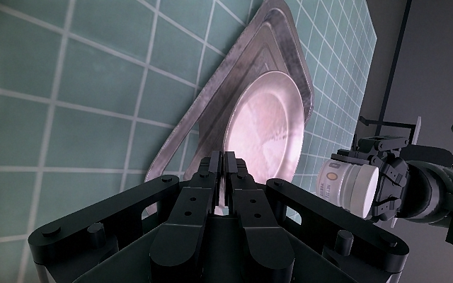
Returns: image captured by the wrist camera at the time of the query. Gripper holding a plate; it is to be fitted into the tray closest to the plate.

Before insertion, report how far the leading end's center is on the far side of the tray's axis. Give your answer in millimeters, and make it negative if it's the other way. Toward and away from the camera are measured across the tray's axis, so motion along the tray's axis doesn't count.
-24
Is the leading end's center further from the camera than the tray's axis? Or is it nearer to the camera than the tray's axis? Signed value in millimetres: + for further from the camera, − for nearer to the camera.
-24
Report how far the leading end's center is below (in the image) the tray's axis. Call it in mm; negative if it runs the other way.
11
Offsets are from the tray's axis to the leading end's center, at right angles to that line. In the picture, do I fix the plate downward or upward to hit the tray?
Fix it upward in the picture.
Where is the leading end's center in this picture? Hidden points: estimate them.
[261, 145]
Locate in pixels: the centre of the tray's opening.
[259, 134]
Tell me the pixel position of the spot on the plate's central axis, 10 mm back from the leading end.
[270, 146]
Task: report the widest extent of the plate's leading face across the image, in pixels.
113
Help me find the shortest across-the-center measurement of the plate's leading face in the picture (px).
61
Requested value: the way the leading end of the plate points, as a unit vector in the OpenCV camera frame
[-0.74, -0.18, 0.65]
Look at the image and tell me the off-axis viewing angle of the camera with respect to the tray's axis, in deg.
56.3
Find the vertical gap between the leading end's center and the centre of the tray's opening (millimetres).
21
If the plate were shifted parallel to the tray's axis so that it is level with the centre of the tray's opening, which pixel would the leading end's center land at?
[244, 141]
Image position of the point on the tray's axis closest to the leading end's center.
[275, 137]
